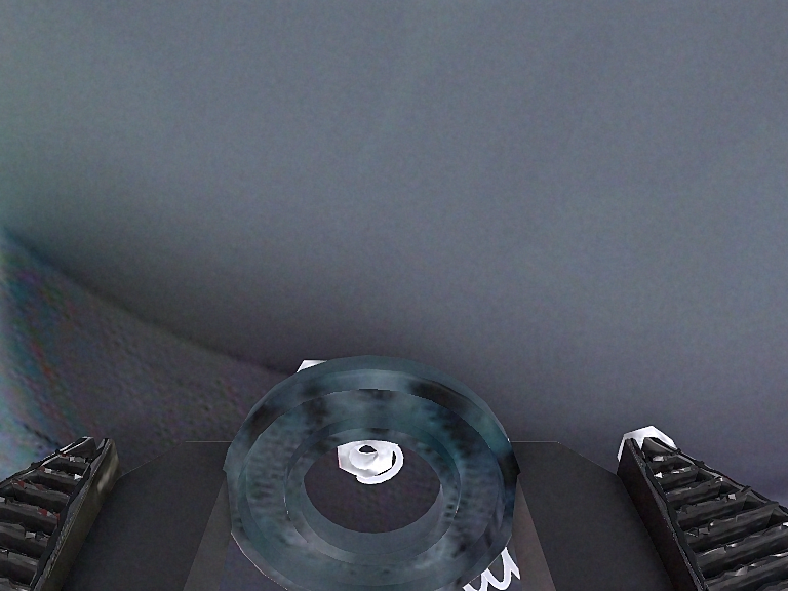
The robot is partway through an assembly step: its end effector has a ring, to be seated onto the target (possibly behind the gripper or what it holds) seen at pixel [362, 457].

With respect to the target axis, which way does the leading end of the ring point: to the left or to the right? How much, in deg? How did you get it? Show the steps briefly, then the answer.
Leading end at (372,479)
10 mm back along its center line: (370,522)
If it were straight, that would be at (366,522)
The difference has a component of 4.3 px to the right
At about 6.57 px/mm, that's 4.3 / 6.57 = 0.7 mm
Its tail end leans asin(0.7 / 10) = 4° that way, so its leading end points to the left
Answer: 4° left
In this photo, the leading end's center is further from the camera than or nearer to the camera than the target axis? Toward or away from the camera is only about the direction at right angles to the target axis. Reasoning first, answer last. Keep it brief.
Leading end at (372,479), target at (362,457)
Gap along the axis ≈ 3.2 mm
Pushed straight on, it lands at (374,467)
Its miss has a component of 8.1 px further from the camera
Scale that way ≈ 4.77 px/mm
Offset = 8.1 / 4.77 = 1.7 mm
Answer: Further
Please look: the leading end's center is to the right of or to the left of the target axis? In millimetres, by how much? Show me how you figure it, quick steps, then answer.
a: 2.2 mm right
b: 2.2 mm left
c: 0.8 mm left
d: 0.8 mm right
Leading end at (372,479), target at (362,457)
Gap along the axis ≈ 3.2 mm
Pushed straight on, it lands at (374,467)
Its miss has a component of 13.1 px to the right
Scale that way ≈ 5.86 px/mm
Offset = 13.1 / 5.86 = 2.2 mm
Answer: a
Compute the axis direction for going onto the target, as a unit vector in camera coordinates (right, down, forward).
[0.07, -0.39, 0.92]
